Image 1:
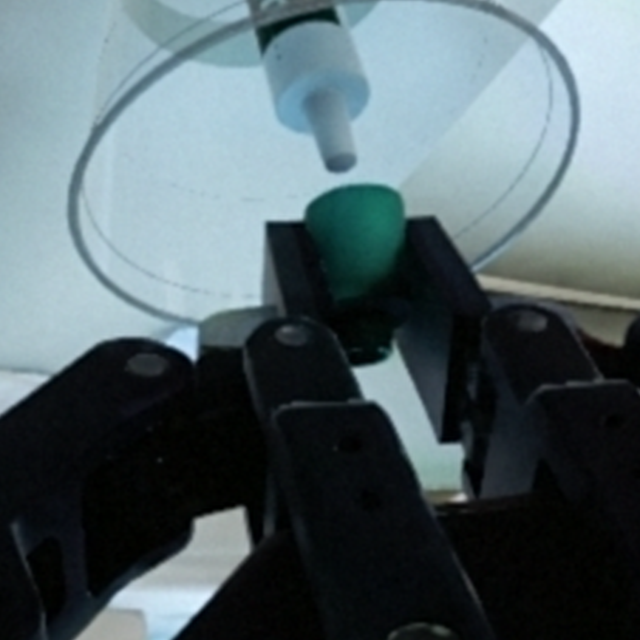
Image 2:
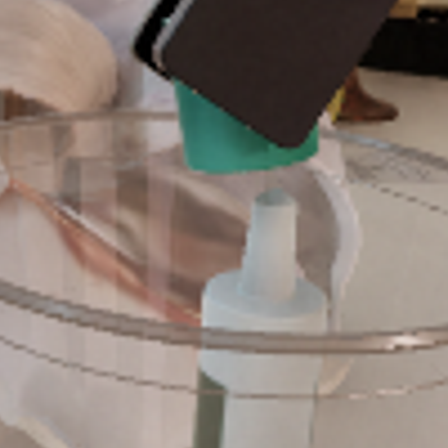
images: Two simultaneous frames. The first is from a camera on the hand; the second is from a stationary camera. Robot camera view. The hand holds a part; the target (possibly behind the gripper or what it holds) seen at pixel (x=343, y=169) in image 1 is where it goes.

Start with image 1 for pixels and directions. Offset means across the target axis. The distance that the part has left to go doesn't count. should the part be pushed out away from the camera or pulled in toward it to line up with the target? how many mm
pulled in toward the camera, 4.4 mm

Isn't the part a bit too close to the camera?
No

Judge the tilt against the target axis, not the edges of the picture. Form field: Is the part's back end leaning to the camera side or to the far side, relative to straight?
The back end leans 7° to the far side.

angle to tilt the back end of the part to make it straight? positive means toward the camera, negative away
+7°

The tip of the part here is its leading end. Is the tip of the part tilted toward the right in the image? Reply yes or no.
yes
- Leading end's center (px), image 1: [352, 205]
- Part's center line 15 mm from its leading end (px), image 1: [357, 286]
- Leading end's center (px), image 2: [252, 161]
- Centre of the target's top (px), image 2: [276, 191]
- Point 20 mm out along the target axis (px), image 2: [292, 51]
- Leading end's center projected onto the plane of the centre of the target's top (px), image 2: [249, 192]
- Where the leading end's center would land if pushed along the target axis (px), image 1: [346, 184]
